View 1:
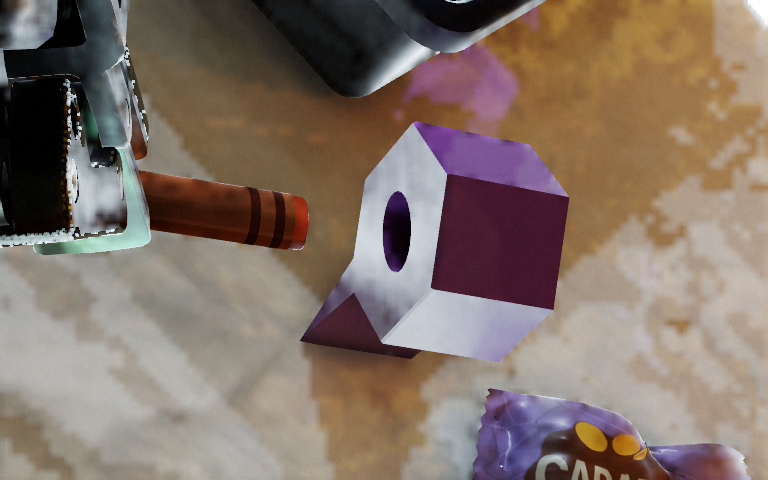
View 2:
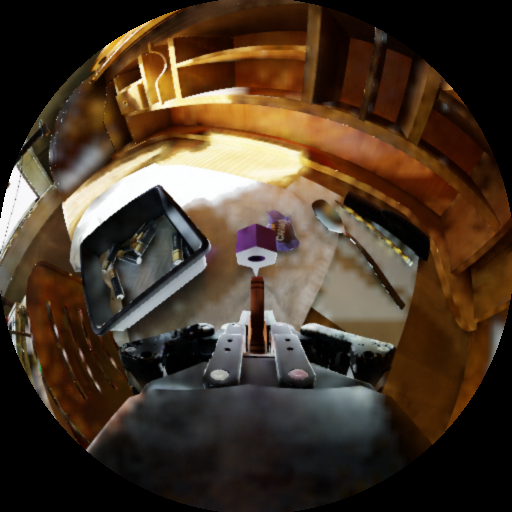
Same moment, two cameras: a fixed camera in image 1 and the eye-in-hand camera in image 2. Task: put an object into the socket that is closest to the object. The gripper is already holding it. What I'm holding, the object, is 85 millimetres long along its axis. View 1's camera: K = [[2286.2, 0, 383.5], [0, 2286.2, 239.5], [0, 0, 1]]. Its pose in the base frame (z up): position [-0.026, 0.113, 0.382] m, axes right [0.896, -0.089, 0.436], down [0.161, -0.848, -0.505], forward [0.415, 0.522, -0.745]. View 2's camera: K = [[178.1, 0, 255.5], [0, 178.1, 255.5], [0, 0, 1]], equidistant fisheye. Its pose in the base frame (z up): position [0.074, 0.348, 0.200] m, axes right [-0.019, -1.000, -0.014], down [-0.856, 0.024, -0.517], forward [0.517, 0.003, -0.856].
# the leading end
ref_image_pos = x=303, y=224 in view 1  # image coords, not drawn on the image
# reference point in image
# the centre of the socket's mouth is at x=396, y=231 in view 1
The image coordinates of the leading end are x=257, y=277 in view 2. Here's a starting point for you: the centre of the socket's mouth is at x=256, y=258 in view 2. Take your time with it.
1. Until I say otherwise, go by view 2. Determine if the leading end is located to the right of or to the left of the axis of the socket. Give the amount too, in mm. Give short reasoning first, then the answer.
Leading end at x=257, y=277, socket at x=256, y=258
Gap along the axis ≈ 18.9 mm
Pushed straight in, it lands at x=256, y=260
Its miss has a component of 0.3 px to the right
Scale that way ≈ 1.01 px/mm
Offset = 0.3 / 1.01 = 0.3 mm
So: 0.3 mm right
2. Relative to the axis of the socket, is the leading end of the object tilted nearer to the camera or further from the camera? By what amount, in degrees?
4° nearer
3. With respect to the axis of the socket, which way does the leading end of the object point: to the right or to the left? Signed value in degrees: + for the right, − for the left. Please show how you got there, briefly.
Leading end at x=257, y=277
50 mm back along its center line: x=257, y=330
If it were straight, that would be at x=258, y=330
The difference has a component of 1.1 px to the left
At about 1.17 px/mm, that's 1.1 / 1.17 = 0.9 mm
Its back end leans asin(0.9 / 50) = 1° that way, so its leading end points to the right
So: +1
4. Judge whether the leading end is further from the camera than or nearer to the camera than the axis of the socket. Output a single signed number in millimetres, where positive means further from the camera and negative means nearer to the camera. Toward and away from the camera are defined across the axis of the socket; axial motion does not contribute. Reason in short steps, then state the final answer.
View 2: leading end at x=257, y=277, socket at x=256, y=258
View 1: leading end at x=303, y=224, socket at x=396, y=231
Let g be the gap along the axis, d the offset away from view 2's camera, and s the offset to the right in view 2
s ≈ 0.3 mm
In view 2 it looks 17.7 mm out along the axis: 0.86 g + 0.5 d = 17.7
In view 1 it looks 1.8 mm across the axis (down is positive): 0.58 d + 0.82 s = 1.8
Solving: g = 19.0 mm, d = 2.7 mm
So: +2.7
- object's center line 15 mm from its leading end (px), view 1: x=229, y=212
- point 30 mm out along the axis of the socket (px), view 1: x=256, y=205
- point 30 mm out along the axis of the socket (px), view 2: x=257, y=287
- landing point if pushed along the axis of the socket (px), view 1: x=390, y=239
